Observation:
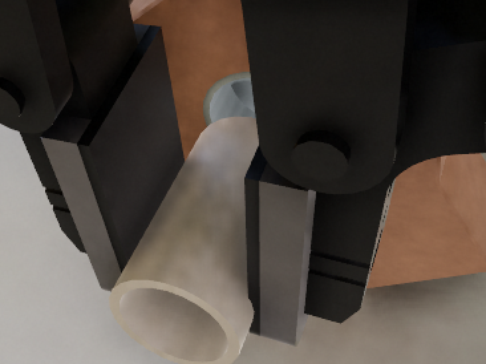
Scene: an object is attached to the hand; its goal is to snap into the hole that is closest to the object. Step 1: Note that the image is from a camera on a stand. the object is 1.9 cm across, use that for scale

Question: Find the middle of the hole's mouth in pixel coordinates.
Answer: (263, 122)

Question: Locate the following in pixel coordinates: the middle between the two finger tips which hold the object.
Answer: (215, 242)

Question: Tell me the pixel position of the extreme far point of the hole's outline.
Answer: (248, 156)

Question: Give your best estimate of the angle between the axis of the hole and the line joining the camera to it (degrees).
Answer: 47 degrees

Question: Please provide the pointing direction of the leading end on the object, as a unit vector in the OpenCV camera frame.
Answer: [0.44, -0.72, 0.54]

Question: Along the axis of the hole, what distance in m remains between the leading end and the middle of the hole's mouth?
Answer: 0.0149 m

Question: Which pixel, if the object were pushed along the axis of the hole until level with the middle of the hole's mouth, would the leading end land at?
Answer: (278, 102)

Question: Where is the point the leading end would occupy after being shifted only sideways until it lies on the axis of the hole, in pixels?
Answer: (236, 181)

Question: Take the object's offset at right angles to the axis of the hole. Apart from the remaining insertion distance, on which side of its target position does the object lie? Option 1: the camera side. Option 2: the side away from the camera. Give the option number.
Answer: 1

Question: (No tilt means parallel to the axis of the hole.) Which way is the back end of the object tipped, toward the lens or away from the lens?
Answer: Toward the lens

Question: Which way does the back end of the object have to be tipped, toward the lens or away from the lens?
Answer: Away from the lens
